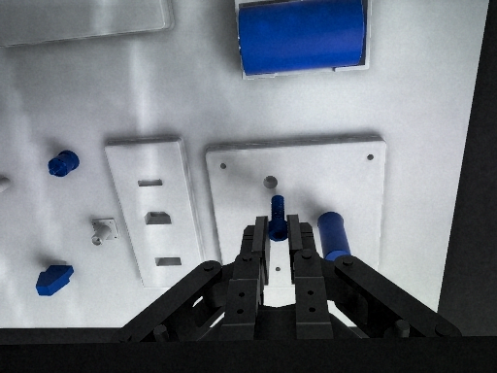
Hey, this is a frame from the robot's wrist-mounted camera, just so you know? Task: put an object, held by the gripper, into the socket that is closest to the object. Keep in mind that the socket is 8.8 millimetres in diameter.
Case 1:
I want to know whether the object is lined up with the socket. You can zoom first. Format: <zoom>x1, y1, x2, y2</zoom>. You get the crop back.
<zoom>230, 140, 330, 240</zoom>
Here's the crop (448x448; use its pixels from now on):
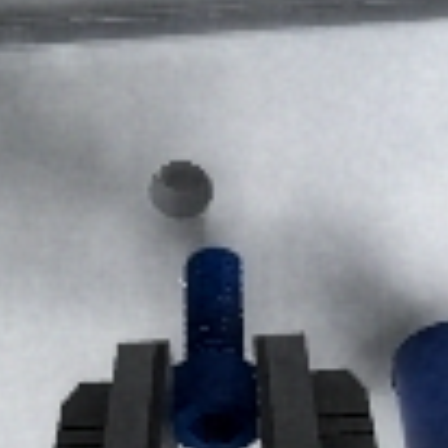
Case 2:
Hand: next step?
Tilt the object's back end 3° to the left and 21° nearer to the camera, pivoting on its leading end. Move the object 0.005 m to the left and 0.008 m nearer to the camera. Then guide it straight in.
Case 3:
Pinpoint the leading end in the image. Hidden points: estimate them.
(212, 264)
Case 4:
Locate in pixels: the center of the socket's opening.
(180, 190)
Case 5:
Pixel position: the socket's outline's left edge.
(148, 189)
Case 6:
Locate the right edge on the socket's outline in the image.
(211, 192)
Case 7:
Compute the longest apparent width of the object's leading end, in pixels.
57 px
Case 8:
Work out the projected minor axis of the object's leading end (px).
37 px
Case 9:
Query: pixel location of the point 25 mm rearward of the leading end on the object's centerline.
(215, 408)
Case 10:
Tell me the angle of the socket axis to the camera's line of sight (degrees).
26°
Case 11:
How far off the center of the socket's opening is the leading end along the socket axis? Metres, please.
0.006 m
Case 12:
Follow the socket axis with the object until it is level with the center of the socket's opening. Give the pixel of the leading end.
(213, 245)
